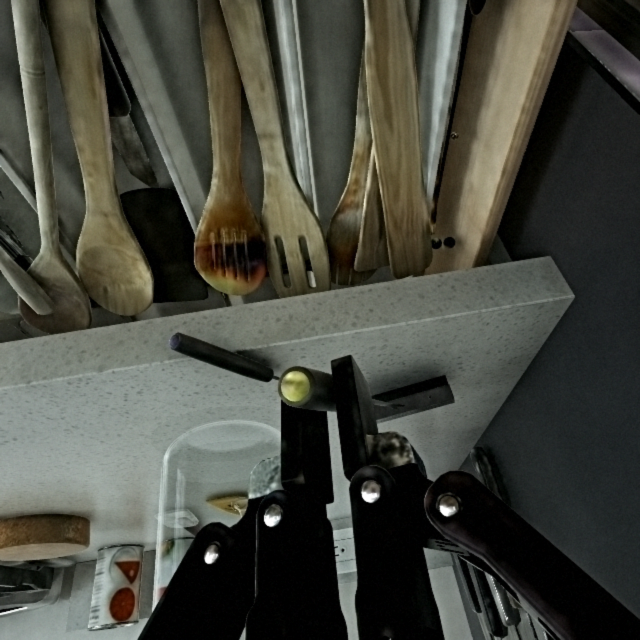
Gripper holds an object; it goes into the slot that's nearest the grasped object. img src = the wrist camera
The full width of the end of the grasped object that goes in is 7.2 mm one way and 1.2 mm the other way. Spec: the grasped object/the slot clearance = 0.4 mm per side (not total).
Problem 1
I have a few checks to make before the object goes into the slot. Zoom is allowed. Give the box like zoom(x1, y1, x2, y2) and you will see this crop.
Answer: zoom(350, 340, 450, 440)
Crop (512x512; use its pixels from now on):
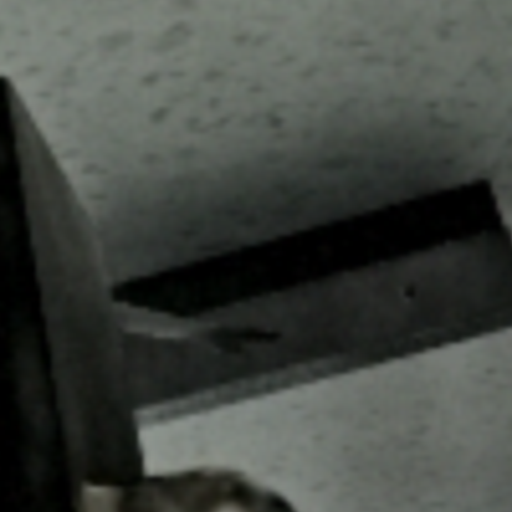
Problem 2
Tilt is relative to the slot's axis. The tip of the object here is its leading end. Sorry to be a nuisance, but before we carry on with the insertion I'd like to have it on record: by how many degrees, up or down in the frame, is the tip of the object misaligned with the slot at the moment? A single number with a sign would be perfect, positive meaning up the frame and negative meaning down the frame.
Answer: +3°
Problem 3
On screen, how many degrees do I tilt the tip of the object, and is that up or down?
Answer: 3°, down
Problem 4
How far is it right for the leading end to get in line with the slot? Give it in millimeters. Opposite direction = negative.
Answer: -3
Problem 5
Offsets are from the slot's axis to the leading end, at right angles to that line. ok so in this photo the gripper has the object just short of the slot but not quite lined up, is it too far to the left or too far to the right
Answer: too far to the right
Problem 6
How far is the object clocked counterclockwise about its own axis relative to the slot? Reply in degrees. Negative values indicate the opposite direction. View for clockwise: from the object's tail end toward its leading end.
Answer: +6
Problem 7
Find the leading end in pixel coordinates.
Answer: (258, 344)
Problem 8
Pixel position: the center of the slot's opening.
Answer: (242, 340)
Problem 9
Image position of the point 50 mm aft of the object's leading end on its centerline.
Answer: (209, 334)
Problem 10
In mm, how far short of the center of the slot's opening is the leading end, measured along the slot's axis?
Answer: Can't tell exactly when looking along the axis: probably 0 to 33 mm. A look from the side would help.
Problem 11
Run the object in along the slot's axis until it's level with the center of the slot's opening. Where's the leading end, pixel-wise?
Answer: (260, 345)
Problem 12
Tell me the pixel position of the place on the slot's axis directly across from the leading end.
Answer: (240, 339)
